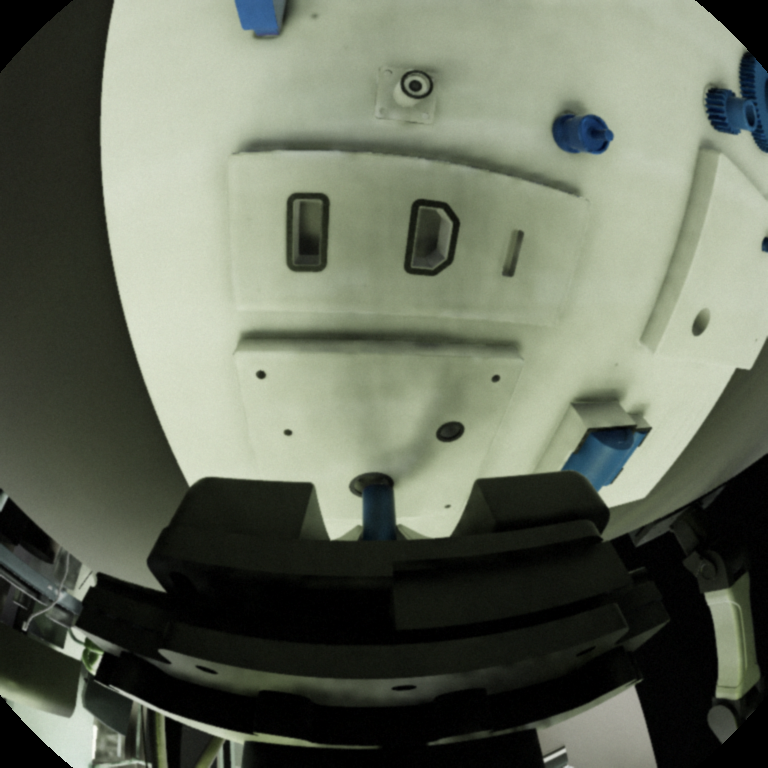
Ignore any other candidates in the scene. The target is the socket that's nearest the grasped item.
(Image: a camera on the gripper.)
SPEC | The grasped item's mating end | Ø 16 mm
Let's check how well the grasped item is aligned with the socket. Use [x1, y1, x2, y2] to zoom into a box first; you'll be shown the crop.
[330, 460, 430, 560]
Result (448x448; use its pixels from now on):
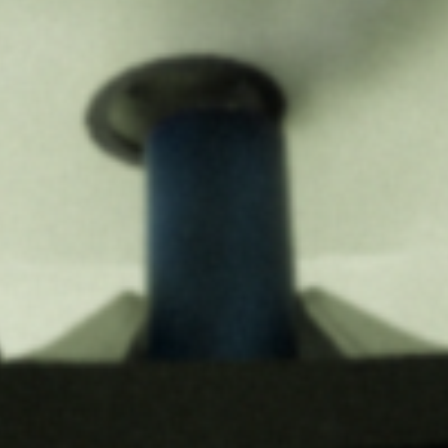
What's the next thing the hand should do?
Swing the grasped item's back end 4° right, pivoting on its leading end. Move the grasped item 3.0 mm left and 3.6 mm towards the camera. Then slide it straight in.
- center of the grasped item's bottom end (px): [216, 142]
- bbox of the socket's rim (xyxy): [108, 70, 261, 159]
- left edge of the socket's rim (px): [108, 124]
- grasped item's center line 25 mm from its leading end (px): [221, 337]
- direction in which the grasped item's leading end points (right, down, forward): [-0.03, -0.60, 0.80]
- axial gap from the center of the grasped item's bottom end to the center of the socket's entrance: 1.4 mm
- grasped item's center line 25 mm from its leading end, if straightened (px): [240, 336]
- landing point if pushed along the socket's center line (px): [215, 132]
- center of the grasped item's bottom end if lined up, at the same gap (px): [187, 127]
